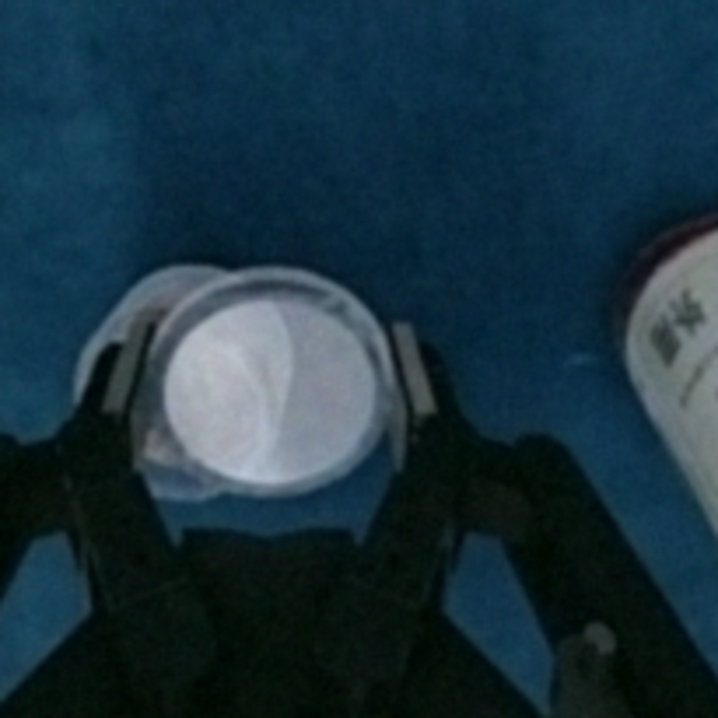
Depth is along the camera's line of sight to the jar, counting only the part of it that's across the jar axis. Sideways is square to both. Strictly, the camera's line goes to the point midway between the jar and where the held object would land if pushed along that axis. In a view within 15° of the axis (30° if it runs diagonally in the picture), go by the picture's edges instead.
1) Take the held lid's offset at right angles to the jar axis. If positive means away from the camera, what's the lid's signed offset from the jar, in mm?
-29.8 mm
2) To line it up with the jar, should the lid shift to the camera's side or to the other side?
the other side
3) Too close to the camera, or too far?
Too close.
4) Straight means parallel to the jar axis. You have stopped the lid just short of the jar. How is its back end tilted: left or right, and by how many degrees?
Right, 9°
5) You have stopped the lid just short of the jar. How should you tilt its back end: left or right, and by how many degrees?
Left, 9°
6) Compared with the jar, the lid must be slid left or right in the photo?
Left
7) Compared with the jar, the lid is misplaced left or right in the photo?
Right
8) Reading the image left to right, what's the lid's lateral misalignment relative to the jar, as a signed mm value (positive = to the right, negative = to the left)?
+21.0 mm
